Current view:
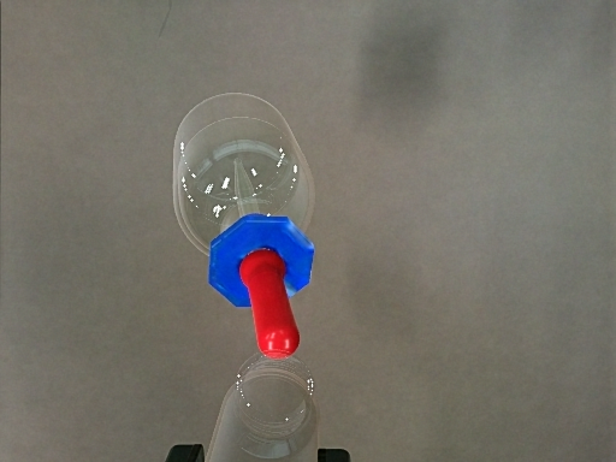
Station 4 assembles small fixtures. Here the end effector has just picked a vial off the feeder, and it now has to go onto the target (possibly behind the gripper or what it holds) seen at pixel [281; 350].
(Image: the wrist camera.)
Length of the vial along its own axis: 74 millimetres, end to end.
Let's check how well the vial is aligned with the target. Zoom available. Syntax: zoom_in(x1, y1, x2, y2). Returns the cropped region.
zoom_in(180, 262, 380, 462)
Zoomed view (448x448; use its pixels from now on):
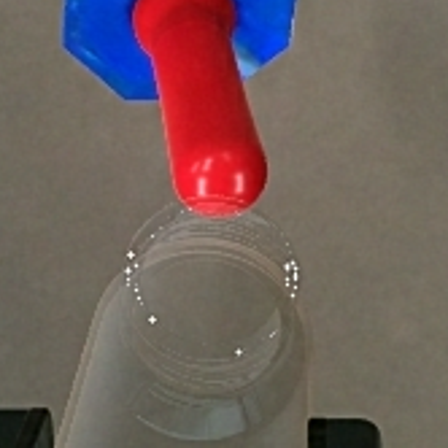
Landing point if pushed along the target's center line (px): [206, 245]
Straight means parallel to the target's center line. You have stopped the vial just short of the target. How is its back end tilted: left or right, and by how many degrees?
Left, 8°
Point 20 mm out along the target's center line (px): [251, 306]
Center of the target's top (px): [226, 197]
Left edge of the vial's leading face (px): [125, 292]
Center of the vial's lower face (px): [212, 277]
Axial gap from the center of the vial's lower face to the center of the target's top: 6.0 mm
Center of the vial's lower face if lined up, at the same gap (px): [233, 227]
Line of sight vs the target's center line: 42°
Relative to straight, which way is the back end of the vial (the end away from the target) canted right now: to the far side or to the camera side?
Camera side
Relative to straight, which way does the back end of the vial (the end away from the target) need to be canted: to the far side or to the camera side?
Far side
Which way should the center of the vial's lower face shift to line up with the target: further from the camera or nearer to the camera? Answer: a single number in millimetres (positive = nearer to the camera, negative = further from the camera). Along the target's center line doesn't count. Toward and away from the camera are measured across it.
7.5
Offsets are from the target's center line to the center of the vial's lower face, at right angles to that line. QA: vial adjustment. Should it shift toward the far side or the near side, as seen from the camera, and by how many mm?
Near side, 7.5 mm
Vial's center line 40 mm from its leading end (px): [189, 441]
